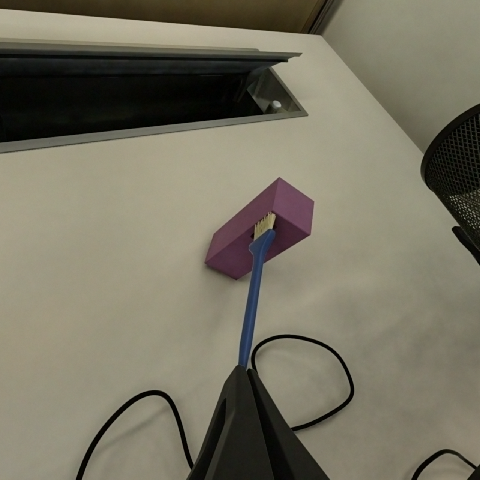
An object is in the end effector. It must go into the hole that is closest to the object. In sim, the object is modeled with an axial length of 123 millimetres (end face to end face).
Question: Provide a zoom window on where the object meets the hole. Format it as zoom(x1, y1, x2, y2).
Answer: zoom(150, 150, 350, 350)
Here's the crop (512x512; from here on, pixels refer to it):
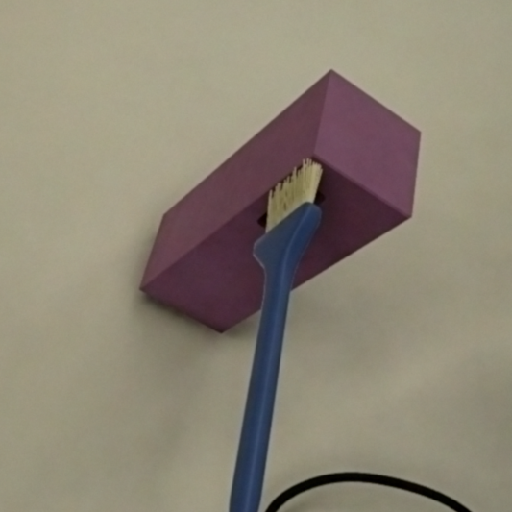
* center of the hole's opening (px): (290, 210)
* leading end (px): (294, 180)
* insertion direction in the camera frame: [0.21, -0.77, 0.60]
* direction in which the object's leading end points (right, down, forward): [0.16, -0.71, 0.69]
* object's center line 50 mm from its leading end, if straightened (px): (257, 348)
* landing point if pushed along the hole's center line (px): (296, 172)
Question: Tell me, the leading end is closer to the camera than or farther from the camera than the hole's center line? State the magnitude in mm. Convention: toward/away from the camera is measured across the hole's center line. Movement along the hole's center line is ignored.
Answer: closer, 15.5 mm
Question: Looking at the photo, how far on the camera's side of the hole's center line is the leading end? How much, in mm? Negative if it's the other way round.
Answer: 15.5
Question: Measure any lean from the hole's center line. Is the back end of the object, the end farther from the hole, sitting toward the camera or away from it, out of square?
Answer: Toward the camera
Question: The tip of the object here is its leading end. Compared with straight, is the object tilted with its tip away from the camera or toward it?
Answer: It's tilted with its tip away from the camera.
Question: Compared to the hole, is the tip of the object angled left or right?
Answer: Left.
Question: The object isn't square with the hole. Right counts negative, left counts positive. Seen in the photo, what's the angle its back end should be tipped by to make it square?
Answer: 2.3°
